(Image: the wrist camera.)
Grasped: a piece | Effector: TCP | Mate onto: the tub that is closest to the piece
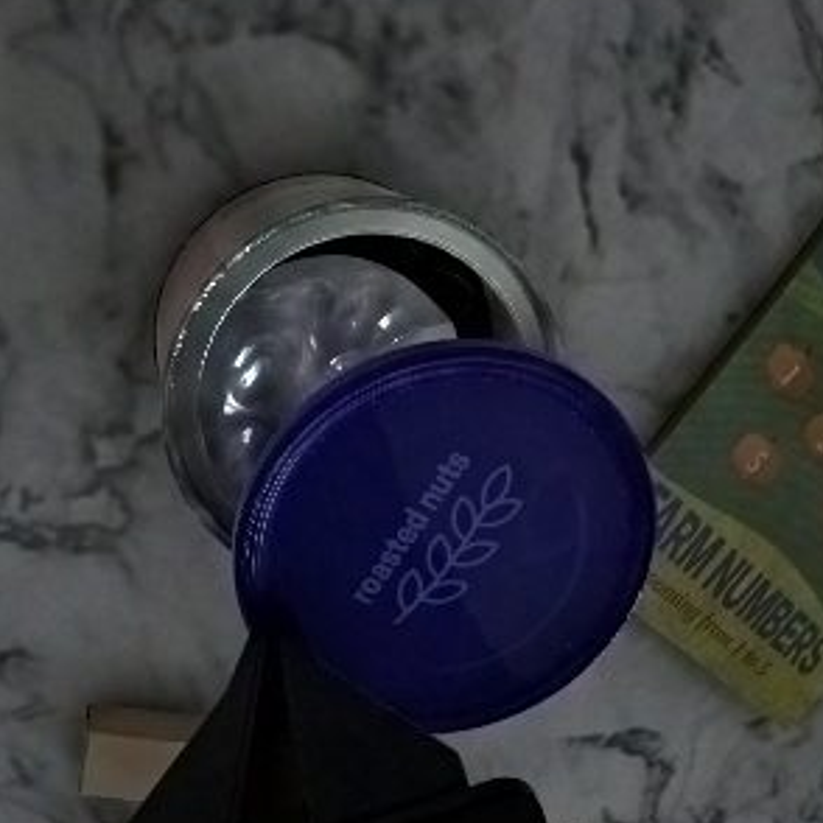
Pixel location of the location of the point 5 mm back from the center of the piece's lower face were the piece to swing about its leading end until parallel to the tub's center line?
(456, 557)

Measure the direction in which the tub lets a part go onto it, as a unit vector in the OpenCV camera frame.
[-0.21, -0.40, 0.89]

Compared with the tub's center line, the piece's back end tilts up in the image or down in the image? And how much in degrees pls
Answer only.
0°

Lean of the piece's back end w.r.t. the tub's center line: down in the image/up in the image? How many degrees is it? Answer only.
0°

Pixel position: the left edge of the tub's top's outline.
(159, 421)

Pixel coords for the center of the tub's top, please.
(372, 405)

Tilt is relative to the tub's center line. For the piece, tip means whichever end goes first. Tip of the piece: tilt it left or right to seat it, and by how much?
Left by 5°

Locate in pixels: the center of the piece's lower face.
(448, 546)

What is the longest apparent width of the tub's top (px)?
415 px

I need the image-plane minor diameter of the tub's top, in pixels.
379 px

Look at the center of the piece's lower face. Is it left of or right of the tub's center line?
Right

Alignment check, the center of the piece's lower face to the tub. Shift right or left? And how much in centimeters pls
Left, 1.29 cm

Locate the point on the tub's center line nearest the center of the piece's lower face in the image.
(389, 428)

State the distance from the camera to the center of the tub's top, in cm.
19.6 cm

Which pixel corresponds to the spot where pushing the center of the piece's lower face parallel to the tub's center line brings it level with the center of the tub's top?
(429, 518)

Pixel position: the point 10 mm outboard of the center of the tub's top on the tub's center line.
(384, 422)

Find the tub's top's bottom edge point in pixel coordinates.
(370, 590)

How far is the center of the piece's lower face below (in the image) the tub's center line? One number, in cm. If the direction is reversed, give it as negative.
2.64

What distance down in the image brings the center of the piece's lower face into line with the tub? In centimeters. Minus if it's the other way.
-2.64

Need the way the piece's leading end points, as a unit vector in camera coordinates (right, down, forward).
[-0.13, -0.41, 0.90]
